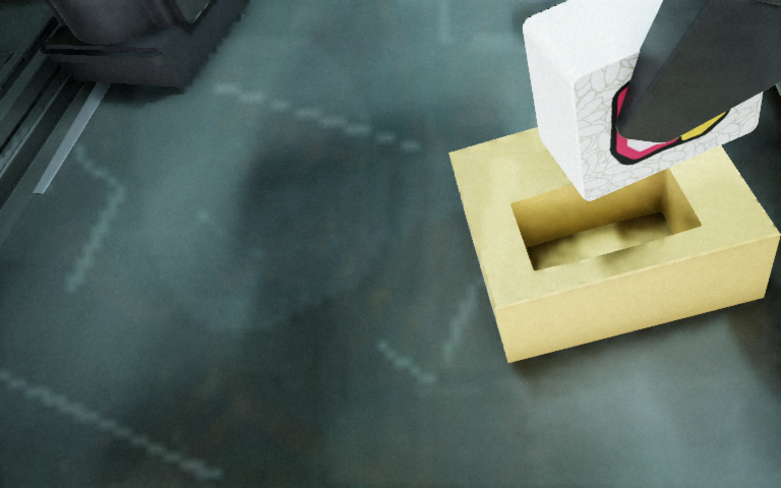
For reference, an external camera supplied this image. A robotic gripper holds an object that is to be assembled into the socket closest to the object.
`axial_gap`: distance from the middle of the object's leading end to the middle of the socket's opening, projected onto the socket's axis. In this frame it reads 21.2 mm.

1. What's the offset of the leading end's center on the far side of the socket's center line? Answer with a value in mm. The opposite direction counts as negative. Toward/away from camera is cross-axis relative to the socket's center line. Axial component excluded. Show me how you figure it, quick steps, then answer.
Leading end at (643, 136), socket at (601, 214)
Gap along the axis ≈ 21.2 mm
Pushed straight in, it lands at (641, 204)
Its miss has a component of 8.8 px farther from the camera
Scale that way ≈ 3.41 px/mm
Offset = 8.8 / 3.41 = 2.6 mm
Answer: 2.6
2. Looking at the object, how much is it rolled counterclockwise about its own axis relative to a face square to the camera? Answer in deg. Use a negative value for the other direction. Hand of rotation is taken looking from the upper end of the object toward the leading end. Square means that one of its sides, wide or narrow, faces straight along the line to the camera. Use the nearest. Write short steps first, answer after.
Across its leading end, its midline runs from (561, 172) to (725, 100)
Square to the camera, that would run from (552, 141) to (742, 131)
So it's rolled about 29° counterclockwise
Answer: 29
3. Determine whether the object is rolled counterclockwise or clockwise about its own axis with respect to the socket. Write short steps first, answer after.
Across its leading end, its midline runs from (561, 172) to (725, 100)
Matched to the socket, that would run from (556, 162) to (733, 109)
So it's rolled about 9° counterclockwise
Answer: counterclockwise
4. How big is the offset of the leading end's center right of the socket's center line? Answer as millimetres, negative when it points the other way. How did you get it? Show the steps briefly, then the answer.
Leading end at (643, 136), socket at (601, 214)
Gap along the axis ≈ 21.2 mm
Pushed straight in, it lands at (641, 204)
Its miss has a component of 40.5 px right
Scale that way ≈ 4.67 px/mm
Offset = 40.5 / 4.67 = 8.7 mm
Answer: 8.7
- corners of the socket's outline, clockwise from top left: (509, 202), (663, 159), (703, 227), (534, 272)
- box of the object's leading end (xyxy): [540, 74, 757, 204]
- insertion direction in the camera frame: [0.25, 0.61, 0.75]
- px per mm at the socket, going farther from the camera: 3.4
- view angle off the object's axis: 45°
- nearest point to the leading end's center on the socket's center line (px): (598, 147)
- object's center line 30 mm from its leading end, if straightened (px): (646, 9)
